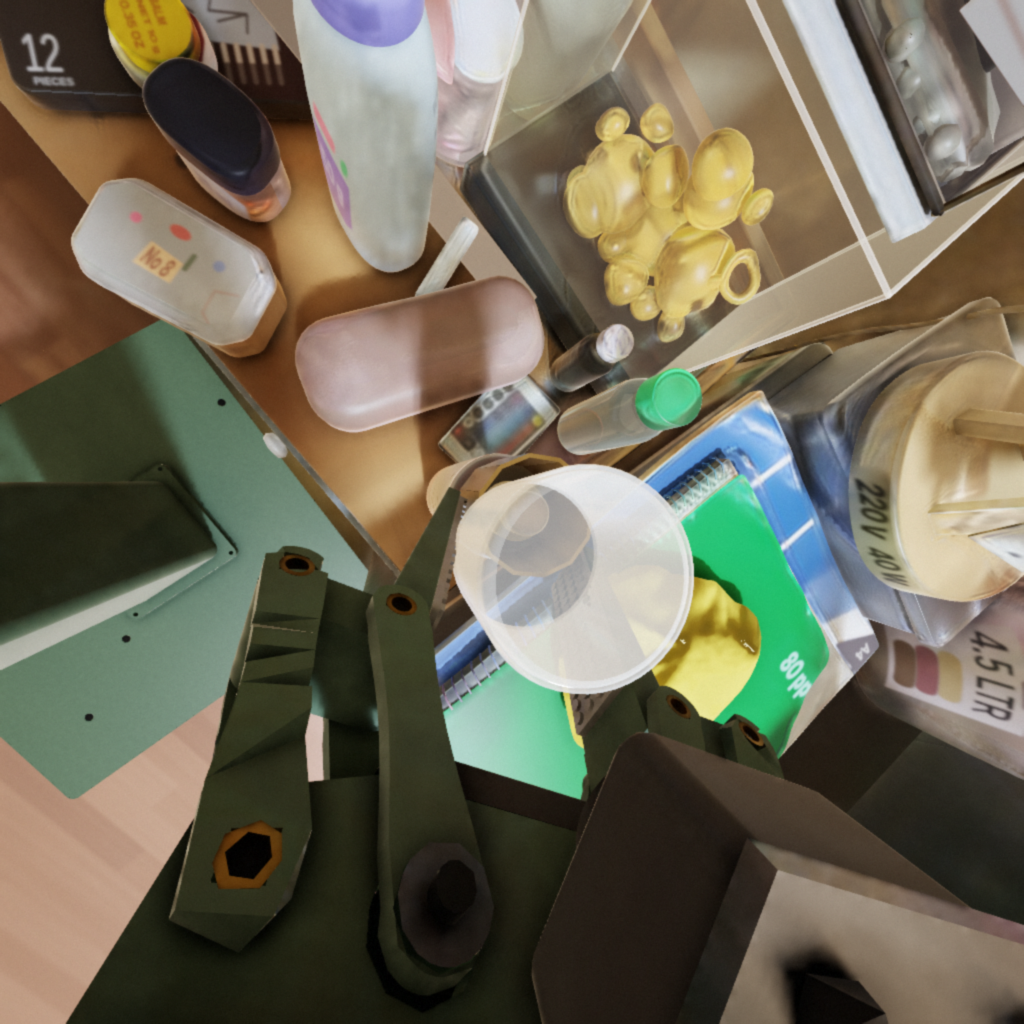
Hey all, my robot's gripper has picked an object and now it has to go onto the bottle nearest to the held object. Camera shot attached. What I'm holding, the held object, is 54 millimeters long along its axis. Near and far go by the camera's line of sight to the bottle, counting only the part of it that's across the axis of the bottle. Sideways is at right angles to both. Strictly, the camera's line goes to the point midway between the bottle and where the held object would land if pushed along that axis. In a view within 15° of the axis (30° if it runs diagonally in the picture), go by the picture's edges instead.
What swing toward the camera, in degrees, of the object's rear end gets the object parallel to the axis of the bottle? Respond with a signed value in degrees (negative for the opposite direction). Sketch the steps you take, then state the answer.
Leading end at (526, 554)
50 mm back along its center line: (587, 577)
If it were straight, that would be at (598, 595)
The difference has a component of 16.0 px toward the camera
At about 4.43 px/mm, that's 16.0 / 4.43 = 3.6 mm
Its rear end leans asin(3.6 / 50) = 4° that way, so its leading end points away from the camera
Answer: -4
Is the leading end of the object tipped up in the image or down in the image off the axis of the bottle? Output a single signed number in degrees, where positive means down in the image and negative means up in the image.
3
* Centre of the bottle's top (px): (536, 516)
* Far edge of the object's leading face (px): (592, 580)
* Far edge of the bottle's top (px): (589, 538)
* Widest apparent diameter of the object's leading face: 150 px
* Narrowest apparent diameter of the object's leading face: 144 px
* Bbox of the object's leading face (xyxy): [451, 480, 596, 629]
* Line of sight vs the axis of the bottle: 19 degrees
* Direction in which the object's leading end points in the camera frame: [-0.21, 0.00, 0.98]
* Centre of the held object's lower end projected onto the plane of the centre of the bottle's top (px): (522, 552)
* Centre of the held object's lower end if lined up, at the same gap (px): (541, 517)
